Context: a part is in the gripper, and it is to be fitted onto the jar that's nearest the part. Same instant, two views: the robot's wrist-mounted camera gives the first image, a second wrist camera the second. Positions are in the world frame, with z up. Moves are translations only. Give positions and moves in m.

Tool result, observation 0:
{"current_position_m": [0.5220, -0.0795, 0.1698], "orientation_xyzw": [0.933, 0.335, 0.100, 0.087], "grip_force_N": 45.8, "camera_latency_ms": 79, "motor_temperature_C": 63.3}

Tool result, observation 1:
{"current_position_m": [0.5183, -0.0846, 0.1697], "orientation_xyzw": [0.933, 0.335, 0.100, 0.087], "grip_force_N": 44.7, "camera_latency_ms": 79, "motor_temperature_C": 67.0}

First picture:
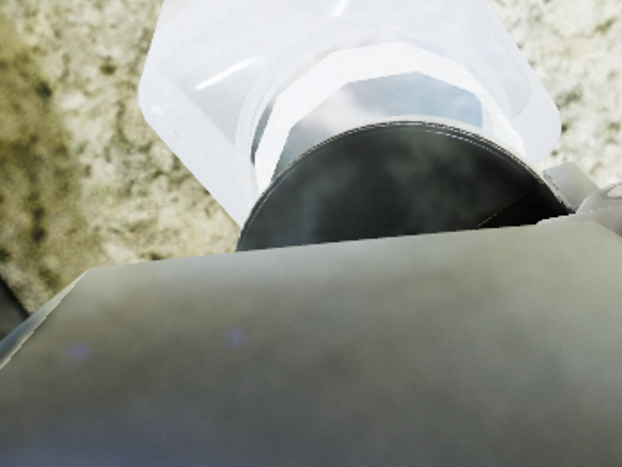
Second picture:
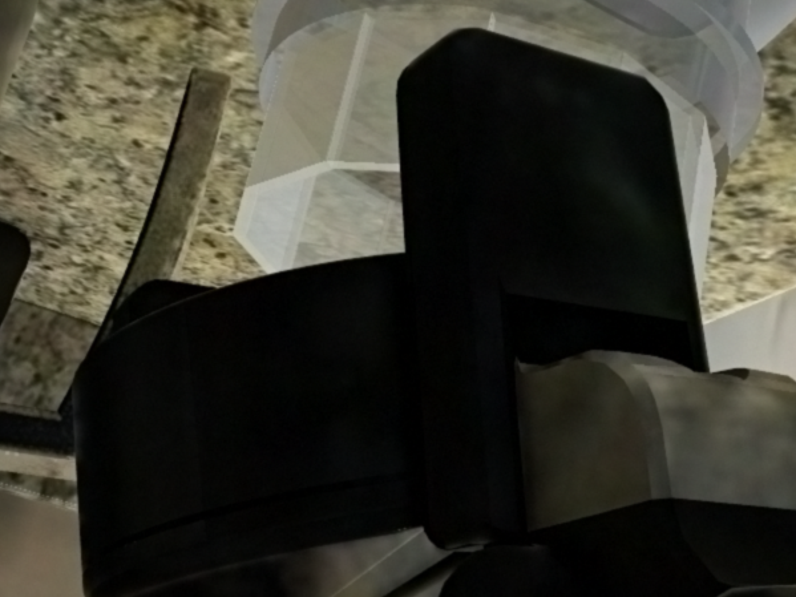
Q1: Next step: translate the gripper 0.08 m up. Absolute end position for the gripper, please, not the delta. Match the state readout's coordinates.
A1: [0.5183, -0.0846, 0.2497]

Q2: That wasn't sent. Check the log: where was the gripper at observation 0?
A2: [0.5220, -0.0795, 0.1698]

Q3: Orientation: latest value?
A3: [0.933, 0.335, 0.100, 0.087]
